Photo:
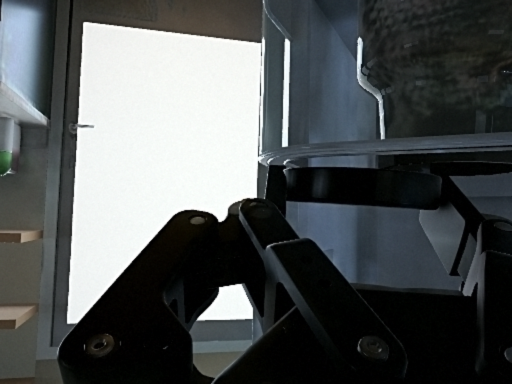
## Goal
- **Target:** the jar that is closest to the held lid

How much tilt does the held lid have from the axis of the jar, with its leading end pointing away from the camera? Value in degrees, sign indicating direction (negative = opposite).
-1
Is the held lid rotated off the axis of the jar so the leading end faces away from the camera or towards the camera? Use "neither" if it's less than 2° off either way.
neither
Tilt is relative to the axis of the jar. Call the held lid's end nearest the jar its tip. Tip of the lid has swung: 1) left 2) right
2
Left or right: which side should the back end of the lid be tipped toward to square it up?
Right
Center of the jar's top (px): (448, 170)
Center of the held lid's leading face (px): (358, 174)
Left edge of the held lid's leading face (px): (284, 171)
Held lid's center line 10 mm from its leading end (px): (356, 200)
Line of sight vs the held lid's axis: 86°
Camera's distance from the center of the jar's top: 17.5 cm
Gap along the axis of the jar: 3 mm
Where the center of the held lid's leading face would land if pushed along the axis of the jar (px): (358, 167)
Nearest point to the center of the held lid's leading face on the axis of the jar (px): (448, 177)
